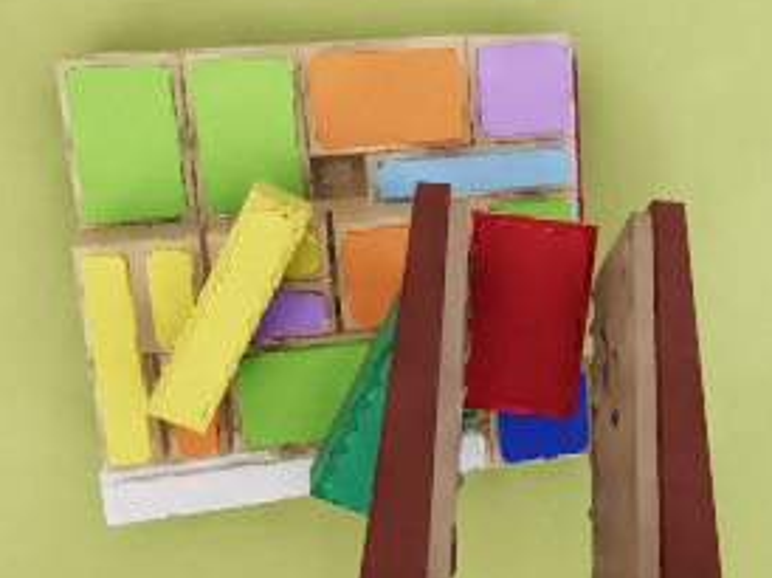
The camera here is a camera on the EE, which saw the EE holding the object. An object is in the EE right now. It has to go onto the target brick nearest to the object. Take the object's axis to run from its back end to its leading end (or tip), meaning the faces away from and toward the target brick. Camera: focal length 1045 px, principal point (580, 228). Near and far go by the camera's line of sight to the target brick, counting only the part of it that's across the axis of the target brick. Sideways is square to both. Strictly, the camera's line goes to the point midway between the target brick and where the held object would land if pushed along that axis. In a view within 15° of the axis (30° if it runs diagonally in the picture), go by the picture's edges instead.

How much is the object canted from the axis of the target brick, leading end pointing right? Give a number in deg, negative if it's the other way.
+2

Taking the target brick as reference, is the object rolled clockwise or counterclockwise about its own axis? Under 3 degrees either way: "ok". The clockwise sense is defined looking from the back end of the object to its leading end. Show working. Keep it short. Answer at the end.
Across its leading end, its midline runs from (455, 299) to (576, 312)
Matched to the target brick, that would run from (461, 280) to (570, 331)
So it's rolled about 19° counterclockwise
Answer: counterclockwise

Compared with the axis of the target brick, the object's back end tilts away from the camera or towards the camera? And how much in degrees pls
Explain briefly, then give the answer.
If it were straight, the object would be seen about 19° from end-on
It's seen about 9° from end-on
Its back end leans 19 - 9 = 10° towards the camera, so its leading end points away from the camera
Answer: towards, 10 degrees

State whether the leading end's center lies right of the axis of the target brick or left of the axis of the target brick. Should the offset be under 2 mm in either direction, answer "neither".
right

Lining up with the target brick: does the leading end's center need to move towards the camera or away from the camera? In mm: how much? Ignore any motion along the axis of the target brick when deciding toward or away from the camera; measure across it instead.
away, 10.1 mm

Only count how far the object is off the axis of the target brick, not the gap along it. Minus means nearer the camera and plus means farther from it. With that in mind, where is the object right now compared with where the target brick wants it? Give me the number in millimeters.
-10.1 mm

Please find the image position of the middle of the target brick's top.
(416, 418)

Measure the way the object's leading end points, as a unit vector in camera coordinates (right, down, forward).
[-0.14, -0.06, 0.99]

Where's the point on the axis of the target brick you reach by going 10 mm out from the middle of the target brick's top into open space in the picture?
(423, 447)

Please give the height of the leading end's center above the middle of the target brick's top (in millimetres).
4.7 mm

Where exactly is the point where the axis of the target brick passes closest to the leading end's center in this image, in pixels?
(419, 431)

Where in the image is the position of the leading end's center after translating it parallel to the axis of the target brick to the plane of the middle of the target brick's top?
(509, 296)

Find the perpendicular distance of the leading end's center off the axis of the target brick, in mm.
20.6 mm
